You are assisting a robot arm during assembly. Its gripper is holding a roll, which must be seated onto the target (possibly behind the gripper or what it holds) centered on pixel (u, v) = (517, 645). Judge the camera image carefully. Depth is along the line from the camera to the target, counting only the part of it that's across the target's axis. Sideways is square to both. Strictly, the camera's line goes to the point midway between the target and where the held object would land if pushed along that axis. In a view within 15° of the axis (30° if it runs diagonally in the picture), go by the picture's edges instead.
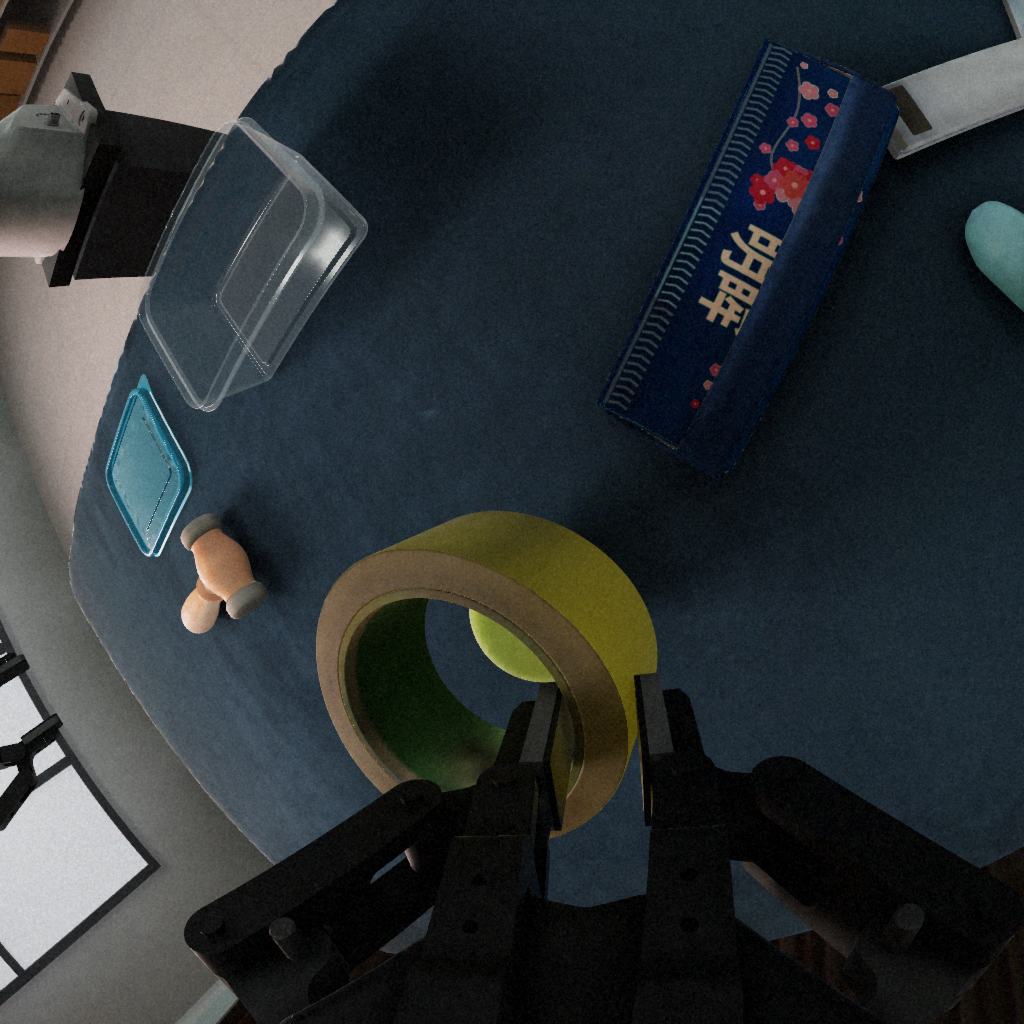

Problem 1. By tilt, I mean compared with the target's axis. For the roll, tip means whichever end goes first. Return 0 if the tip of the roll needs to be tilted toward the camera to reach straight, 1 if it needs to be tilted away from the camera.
0
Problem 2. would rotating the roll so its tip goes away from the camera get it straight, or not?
no
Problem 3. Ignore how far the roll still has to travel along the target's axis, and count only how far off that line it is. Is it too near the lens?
Yes
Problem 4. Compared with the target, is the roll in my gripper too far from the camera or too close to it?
It's too close to the camera.
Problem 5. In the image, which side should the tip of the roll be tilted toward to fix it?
Left
